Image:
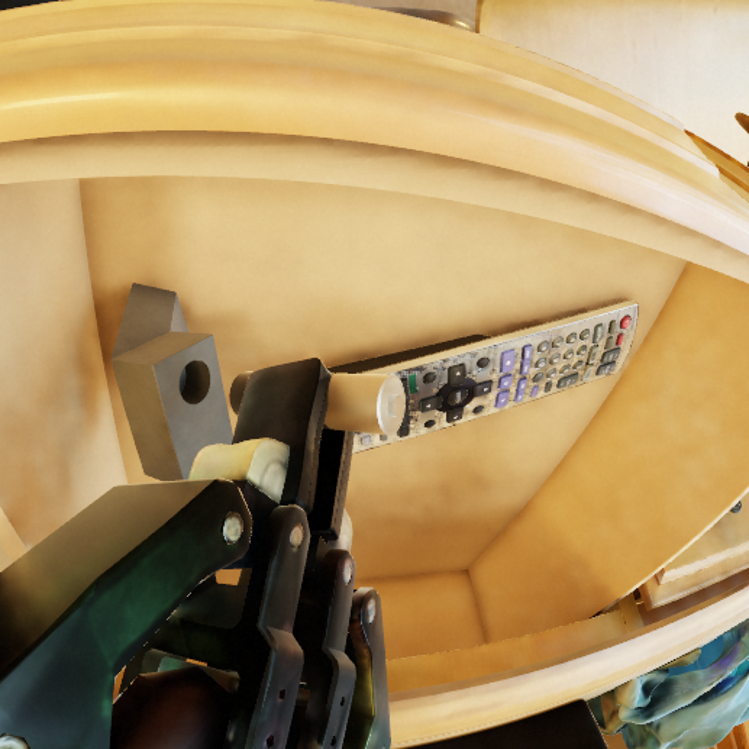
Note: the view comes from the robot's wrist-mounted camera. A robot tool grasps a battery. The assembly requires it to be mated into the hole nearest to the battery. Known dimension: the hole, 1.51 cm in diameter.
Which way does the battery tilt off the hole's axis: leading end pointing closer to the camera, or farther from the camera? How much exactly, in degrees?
Farther, 8 degrees
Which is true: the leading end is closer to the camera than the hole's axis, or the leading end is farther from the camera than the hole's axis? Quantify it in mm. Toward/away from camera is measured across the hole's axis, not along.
Closer, 6 mm
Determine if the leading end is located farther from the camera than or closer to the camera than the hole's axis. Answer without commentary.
Closer
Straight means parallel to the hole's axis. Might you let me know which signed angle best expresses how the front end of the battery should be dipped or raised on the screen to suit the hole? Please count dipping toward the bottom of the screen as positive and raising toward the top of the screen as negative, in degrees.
-4°
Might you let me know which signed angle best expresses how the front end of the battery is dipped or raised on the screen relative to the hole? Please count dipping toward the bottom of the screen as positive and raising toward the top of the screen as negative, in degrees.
+4°
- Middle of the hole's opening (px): (195, 382)
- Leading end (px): (246, 395)
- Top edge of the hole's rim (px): (199, 359)
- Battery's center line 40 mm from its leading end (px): (364, 403)
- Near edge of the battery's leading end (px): (228, 392)
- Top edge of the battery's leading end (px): (248, 371)
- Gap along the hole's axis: 27 mm
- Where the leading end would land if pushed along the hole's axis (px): (181, 384)
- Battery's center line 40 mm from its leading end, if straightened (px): (372, 415)
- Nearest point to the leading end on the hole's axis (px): (259, 392)
